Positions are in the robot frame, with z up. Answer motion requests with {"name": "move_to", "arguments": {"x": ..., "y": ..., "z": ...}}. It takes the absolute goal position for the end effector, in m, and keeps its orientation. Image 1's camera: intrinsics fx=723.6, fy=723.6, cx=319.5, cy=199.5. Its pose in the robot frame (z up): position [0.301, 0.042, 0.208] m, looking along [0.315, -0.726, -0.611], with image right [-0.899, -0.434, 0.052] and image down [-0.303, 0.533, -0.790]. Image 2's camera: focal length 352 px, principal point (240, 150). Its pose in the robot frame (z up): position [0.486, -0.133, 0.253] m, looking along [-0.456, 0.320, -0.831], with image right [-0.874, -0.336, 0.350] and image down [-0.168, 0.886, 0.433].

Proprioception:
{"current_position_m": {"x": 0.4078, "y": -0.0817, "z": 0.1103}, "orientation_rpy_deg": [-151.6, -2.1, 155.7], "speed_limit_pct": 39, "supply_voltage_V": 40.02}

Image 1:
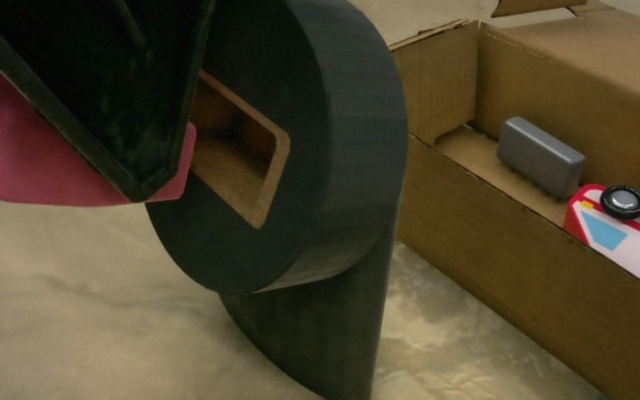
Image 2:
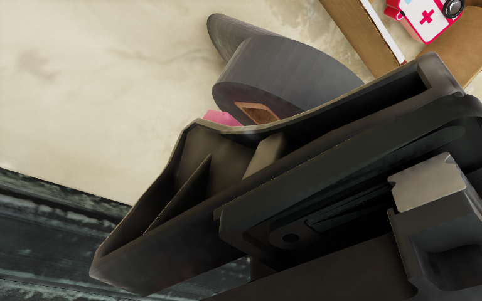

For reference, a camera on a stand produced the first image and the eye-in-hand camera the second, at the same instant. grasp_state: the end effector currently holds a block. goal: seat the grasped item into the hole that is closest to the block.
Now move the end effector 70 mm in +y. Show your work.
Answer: Now at {"x": 0.4078, "y": -0.0817, "z": 0.1103}
Move by {"x": 0.0000, "y": 0.0700, "z": 0.0000}
x: 0.4078 + 0.0000 = 0.4078
y: -0.0817 + 0.0700 = -0.0117
z: 0.1103 + 0.0000 = 0.1103
Answer: {"name": "move_to", "arguments": {"x": 0.4078, "y": -0.0117, "z": 0.1103}}

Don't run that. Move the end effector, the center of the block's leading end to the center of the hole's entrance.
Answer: {"name": "move_to", "arguments": {"x": 0.3904, "y": -0.0865, "z": 0.1107}}
